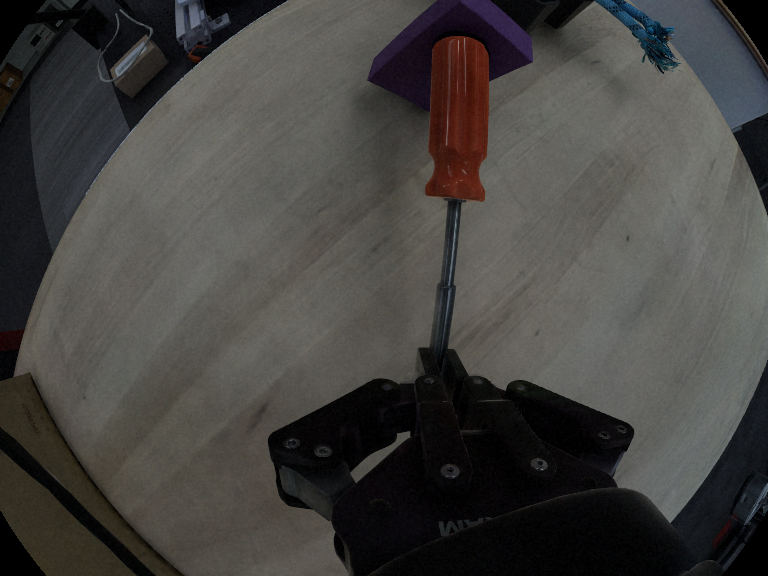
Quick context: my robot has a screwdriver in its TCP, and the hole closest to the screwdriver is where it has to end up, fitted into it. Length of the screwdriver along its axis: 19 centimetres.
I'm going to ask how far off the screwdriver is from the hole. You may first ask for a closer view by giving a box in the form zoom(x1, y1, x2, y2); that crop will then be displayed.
zoom(360, 0, 630, 270)
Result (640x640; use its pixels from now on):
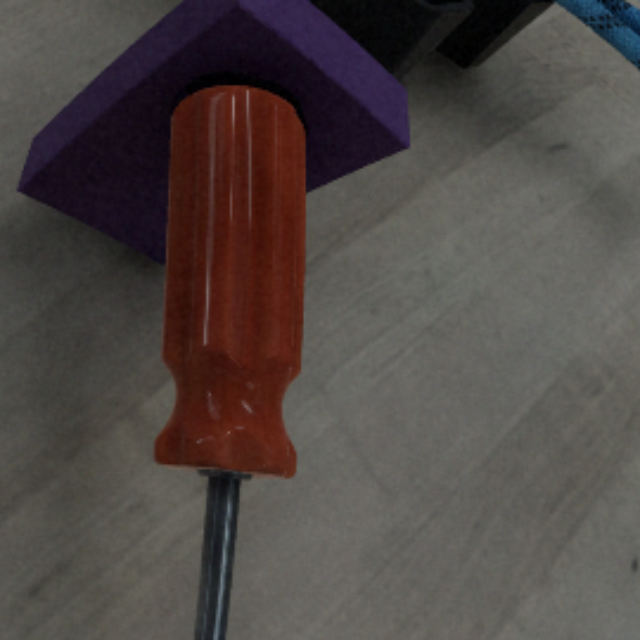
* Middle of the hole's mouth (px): (239, 120)
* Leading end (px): (238, 109)
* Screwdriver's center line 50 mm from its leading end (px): (233, 308)
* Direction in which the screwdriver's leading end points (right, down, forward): [0.06, -0.96, -0.26]
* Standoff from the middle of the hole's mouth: 4 mm
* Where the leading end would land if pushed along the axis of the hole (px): (239, 97)

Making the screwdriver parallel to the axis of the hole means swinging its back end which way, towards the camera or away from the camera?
Towards

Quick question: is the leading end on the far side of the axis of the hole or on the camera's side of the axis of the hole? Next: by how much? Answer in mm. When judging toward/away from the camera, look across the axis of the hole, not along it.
Camera's side, 8 mm

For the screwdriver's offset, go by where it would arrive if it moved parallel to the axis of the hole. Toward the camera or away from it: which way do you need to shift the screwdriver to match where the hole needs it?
Away

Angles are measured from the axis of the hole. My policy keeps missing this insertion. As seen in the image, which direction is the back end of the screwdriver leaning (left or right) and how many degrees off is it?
Right, 6 degrees
